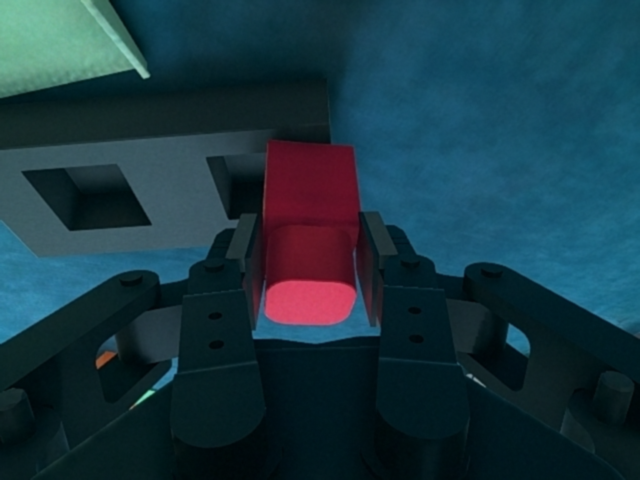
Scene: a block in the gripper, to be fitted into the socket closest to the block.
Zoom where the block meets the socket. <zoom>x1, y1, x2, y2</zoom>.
<zoom>130, 20, 500, 390</zoom>
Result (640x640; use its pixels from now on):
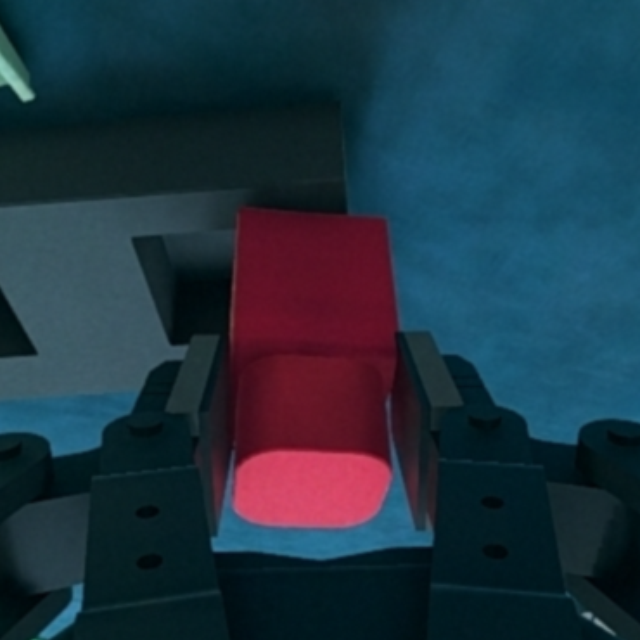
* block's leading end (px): (305, 264)
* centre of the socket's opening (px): (231, 290)
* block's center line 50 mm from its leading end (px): (309, 455)
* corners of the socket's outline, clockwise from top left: (129, 237), (303, 223), (318, 335), (170, 346)
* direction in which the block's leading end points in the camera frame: [-0.03, -0.80, 0.60]
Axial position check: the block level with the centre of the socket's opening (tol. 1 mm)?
yes
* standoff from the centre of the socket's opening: 0.3 mm
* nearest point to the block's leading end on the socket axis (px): (231, 291)
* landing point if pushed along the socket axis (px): (305, 263)
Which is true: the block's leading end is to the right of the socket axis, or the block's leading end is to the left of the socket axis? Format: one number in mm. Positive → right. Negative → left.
16.6
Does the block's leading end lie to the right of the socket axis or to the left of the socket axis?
right
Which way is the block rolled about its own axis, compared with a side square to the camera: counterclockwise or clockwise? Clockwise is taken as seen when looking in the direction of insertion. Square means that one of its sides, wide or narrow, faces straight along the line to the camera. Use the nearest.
clockwise
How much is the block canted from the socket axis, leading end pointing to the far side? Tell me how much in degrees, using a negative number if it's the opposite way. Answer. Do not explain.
1
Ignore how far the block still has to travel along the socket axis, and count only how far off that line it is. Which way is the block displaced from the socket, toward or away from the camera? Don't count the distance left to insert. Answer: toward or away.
toward
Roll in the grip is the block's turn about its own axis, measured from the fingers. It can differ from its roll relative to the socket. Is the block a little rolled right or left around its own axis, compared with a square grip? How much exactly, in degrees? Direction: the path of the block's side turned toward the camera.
right, 8°
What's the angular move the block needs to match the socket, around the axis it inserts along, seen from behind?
13 degrees counterclockwise
